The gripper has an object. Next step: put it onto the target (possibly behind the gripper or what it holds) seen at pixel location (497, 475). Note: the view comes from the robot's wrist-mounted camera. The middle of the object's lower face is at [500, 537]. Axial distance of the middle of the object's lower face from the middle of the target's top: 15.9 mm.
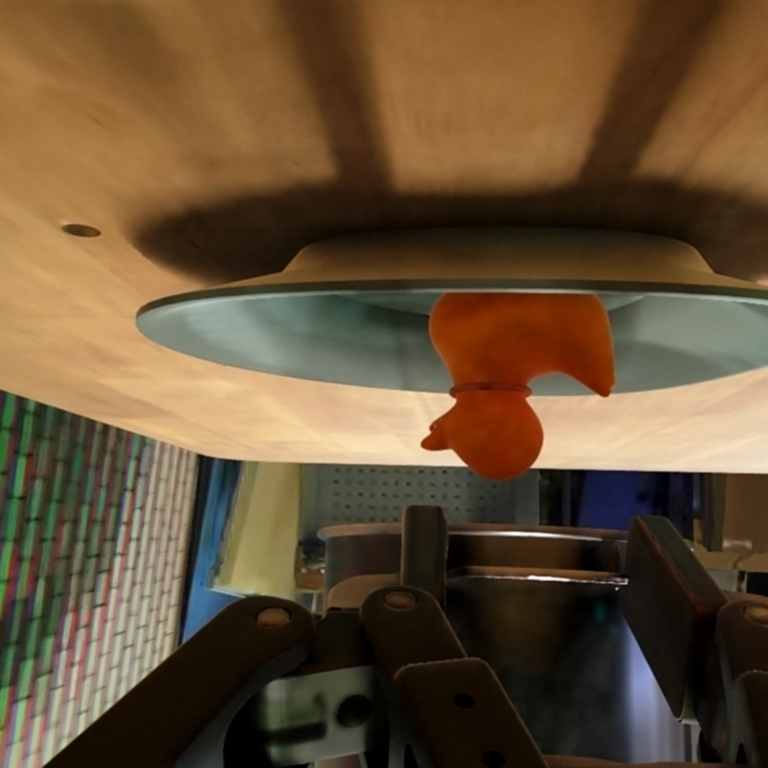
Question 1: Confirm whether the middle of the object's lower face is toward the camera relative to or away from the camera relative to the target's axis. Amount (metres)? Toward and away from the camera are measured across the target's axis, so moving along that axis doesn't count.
Unclear from this view: somewhere between 0.000 m and 0.016 m away. A closer look or another angle would help.
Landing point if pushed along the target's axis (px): [500, 477]
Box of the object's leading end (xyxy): [317, 520, 694, 549]
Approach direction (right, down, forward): [0.03, -0.98, 0.18]
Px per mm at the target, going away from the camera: 0.3

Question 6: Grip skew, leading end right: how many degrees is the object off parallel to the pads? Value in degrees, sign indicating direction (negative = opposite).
-0.2
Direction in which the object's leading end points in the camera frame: [0.04, -0.97, 0.24]

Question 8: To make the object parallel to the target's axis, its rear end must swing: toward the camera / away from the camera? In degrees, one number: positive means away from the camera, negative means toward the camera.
3.9
